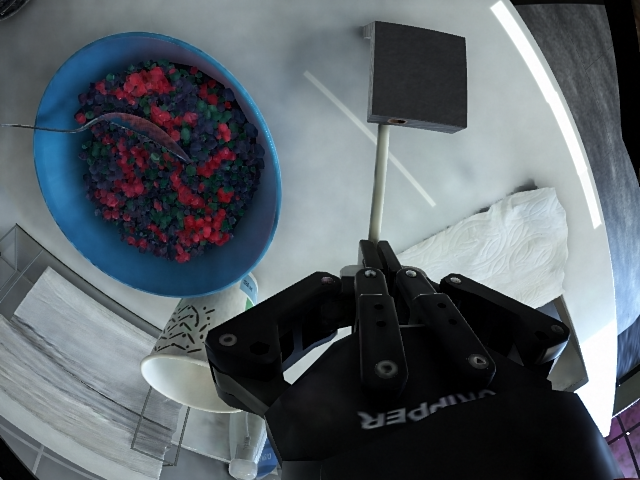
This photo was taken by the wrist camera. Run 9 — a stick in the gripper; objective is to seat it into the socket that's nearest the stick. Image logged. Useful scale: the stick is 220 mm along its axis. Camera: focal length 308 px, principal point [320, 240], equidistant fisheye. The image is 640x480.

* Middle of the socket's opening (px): [397, 121]
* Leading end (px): [383, 123]
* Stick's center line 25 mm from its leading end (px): [380, 173]
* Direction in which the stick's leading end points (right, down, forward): [0.03, -0.92, -0.40]
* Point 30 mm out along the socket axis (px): [393, 184]
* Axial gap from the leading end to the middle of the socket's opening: 0.6 mm
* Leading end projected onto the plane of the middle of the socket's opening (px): [384, 122]
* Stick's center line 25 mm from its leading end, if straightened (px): [380, 174]
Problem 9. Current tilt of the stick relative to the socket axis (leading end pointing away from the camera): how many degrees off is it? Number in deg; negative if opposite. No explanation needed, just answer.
-14
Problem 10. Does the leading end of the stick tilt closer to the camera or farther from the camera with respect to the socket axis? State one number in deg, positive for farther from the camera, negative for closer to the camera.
-14
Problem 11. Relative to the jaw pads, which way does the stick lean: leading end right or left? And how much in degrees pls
0 deg
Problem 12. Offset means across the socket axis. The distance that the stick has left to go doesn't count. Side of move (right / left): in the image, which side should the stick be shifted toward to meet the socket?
Right
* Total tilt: 14 deg
